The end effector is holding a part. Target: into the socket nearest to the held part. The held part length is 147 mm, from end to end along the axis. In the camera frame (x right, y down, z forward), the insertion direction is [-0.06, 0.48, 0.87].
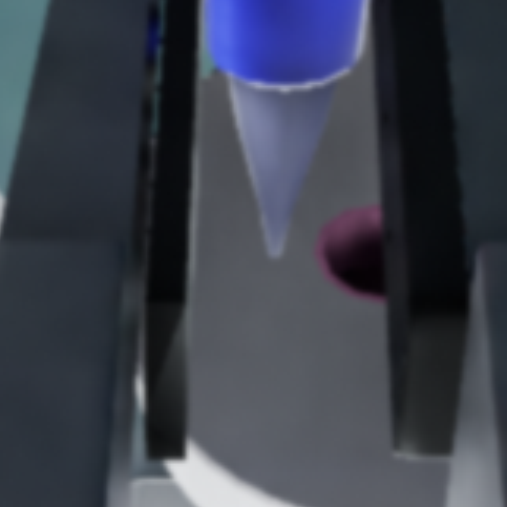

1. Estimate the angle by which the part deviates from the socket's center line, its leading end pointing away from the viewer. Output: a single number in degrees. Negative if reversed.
-15
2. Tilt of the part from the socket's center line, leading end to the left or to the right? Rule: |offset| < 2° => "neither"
neither
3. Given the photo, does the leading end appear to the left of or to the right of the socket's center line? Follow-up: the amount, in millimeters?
9.0 mm left
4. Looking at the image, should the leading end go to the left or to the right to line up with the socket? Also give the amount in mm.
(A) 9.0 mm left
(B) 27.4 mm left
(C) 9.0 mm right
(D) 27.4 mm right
C
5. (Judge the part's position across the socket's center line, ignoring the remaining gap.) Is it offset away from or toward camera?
Toward
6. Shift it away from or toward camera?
Away
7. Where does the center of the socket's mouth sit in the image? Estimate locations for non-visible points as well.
(382, 253)
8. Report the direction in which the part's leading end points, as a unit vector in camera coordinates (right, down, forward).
[-0.09, 0.68, 0.72]
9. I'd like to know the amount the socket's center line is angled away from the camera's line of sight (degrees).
18
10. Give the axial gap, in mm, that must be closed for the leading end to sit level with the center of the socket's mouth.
20.9 mm
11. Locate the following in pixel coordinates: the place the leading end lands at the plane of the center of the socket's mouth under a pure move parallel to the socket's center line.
(276, 331)
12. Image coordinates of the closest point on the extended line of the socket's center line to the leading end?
(392, 171)
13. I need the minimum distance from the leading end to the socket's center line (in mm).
11.7
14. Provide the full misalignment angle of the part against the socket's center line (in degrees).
15
